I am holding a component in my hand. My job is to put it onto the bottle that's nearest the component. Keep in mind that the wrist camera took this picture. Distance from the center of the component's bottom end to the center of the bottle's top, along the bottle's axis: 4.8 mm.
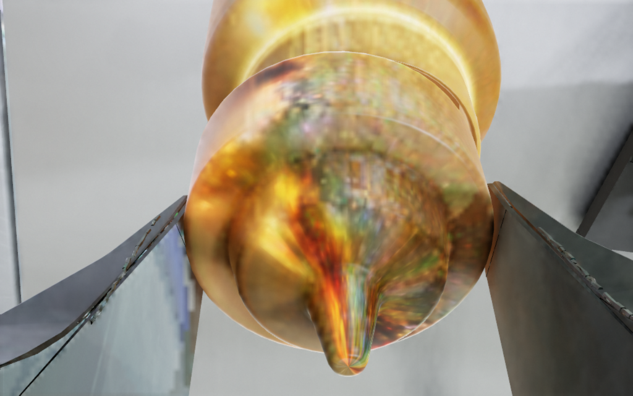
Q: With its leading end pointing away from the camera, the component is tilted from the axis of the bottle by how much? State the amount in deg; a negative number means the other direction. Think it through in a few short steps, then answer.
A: Leading end at (335, 180)
30 mm back along its center line: (340, 277)
If it were straight, that would be at (343, 287)
The difference has a component of 10.1 px towards the camera
At about 4.06 px/mm, that's 10.1 / 4.06 = 2.5 mm
Its back end leans asin(2.5 / 30) = 5° that way, so its leading end points away from the camera
Final answer: 5
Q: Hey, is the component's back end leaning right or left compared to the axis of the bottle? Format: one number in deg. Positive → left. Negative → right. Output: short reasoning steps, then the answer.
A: Leading end at (335, 180)
30 mm back along its center line: (340, 277)
If it were straight, that would be at (343, 287)
The difference has a component of 2.2 px left
At about 5.81 px/mm, that's 2.2 / 5.81 = 0.4 mm
Its back end leans asin(0.4 / 30) = 1° that way, so its leading end points right
Final answer: 1
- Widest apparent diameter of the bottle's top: 247 px
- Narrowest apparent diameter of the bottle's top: 197 px
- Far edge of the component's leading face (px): (346, 285)
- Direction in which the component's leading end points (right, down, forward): [0.00, -0.57, 0.82]
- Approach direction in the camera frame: [-0.02, -0.64, 0.77]
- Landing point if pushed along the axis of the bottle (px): (334, 166)
